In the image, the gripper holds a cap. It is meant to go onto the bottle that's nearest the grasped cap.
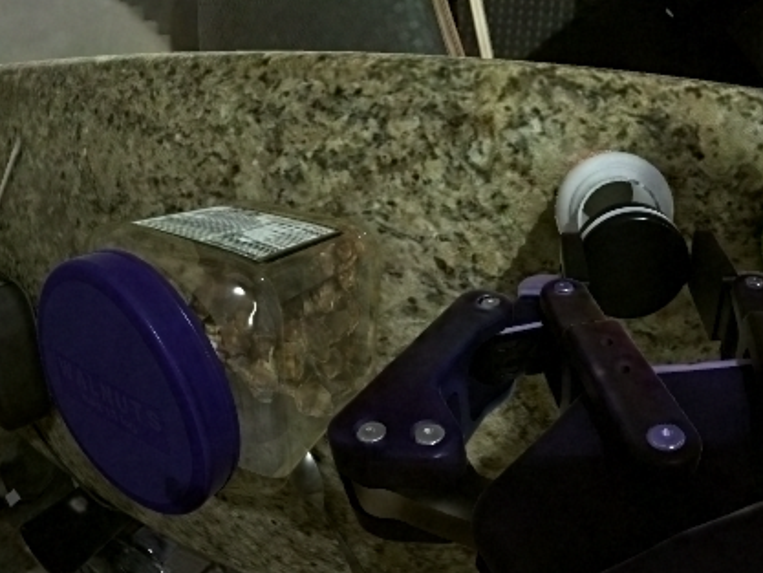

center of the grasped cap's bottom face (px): (626, 253)

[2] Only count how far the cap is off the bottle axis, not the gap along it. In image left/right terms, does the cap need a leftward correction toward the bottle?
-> Yes

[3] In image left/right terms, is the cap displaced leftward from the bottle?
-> No
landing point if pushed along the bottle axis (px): (624, 249)

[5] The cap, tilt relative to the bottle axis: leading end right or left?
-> left
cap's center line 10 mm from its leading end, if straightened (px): (629, 259)

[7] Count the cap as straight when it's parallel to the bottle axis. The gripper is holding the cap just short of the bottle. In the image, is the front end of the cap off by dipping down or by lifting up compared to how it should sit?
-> up

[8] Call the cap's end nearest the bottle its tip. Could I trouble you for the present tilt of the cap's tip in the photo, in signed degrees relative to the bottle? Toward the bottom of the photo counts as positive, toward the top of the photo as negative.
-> -13°
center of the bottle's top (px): (619, 219)

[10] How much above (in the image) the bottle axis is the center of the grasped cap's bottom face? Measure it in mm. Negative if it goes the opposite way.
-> -11.2

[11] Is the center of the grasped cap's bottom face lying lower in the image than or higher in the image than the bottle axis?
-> lower
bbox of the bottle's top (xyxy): [577, 177, 661, 261]
